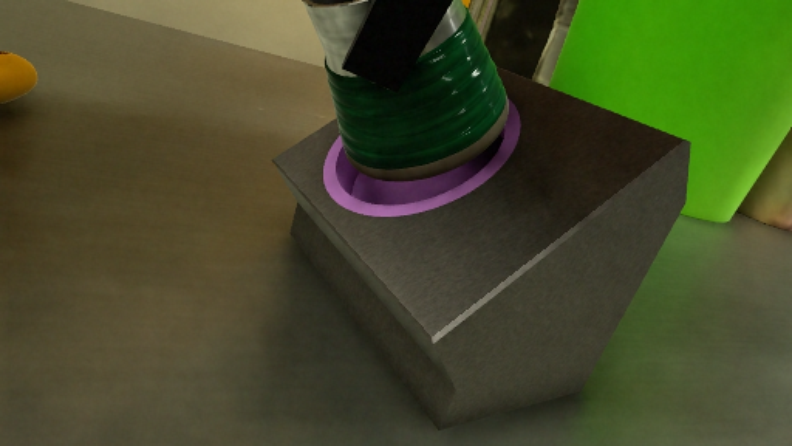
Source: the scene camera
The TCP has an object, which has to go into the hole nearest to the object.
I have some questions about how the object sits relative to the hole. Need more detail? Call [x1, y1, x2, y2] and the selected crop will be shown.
[280, 0, 590, 310]
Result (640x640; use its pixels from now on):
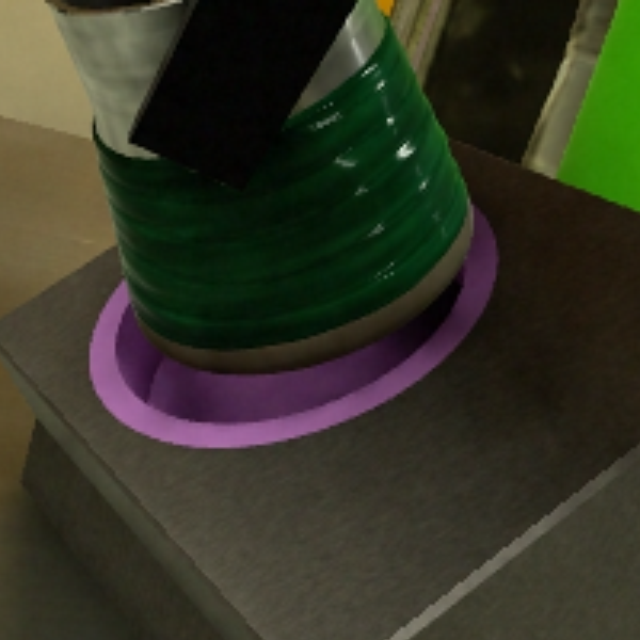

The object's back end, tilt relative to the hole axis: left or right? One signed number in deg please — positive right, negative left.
+1

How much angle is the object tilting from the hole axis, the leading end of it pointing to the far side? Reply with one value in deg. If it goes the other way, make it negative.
0

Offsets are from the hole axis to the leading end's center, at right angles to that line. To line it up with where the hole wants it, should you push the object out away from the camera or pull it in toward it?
Pull in

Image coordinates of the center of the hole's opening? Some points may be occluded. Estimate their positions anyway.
(283, 293)

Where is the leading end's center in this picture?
(298, 258)

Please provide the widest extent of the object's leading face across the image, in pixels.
352

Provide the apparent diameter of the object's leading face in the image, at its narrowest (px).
195

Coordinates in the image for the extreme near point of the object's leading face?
(337, 360)

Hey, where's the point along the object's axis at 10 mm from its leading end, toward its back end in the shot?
(282, 207)

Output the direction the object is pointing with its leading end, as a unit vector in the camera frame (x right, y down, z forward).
[0.30, 0.68, 0.67]

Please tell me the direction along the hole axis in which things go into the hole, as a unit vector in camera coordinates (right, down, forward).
[0.32, 0.67, 0.67]

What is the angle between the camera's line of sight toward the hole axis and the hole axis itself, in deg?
55

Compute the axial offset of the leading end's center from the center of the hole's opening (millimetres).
2.7

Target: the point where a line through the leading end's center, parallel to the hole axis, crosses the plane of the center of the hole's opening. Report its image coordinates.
(303, 270)
